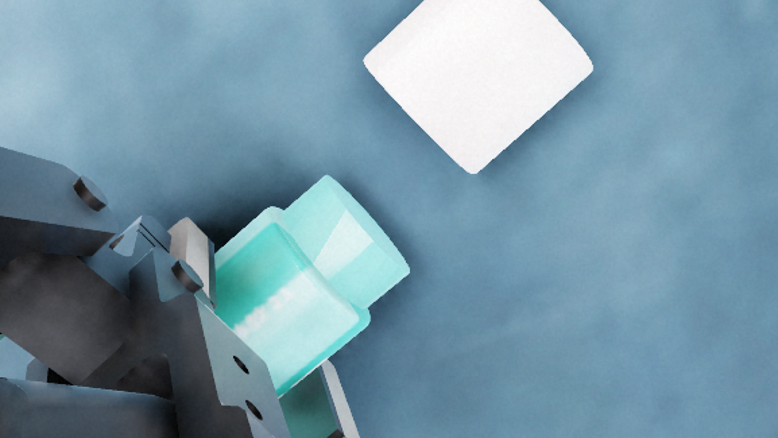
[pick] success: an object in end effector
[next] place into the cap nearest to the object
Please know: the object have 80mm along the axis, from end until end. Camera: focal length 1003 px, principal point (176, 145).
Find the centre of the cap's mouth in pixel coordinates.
(416, 117)
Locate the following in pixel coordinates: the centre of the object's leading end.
(368, 222)
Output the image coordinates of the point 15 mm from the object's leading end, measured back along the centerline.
(300, 279)
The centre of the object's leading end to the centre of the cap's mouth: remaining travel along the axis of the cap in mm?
17.5 mm
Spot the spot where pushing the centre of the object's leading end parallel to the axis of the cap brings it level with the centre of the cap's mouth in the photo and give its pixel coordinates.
(448, 150)
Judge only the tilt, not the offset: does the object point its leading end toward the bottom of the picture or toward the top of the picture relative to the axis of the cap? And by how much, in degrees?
1 deg down
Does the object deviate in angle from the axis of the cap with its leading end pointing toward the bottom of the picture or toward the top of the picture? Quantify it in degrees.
1 deg down
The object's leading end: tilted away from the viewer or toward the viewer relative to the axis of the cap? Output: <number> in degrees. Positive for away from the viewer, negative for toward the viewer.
+1
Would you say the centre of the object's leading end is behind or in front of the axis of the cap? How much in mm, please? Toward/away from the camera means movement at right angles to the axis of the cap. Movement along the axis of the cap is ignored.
Hard to tell from this view: somewhere between 13.0 mm in front and 5.0 mm behind. I'd look again from closer, or from another side.
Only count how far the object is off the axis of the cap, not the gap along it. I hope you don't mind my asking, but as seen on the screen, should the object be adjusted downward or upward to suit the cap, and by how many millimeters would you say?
Upward, 7.3 mm
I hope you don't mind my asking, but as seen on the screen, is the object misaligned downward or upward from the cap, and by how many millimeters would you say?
Downward, 7.3 mm
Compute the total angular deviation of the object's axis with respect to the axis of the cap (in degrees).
2
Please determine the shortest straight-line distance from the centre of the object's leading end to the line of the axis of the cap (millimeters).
7.3
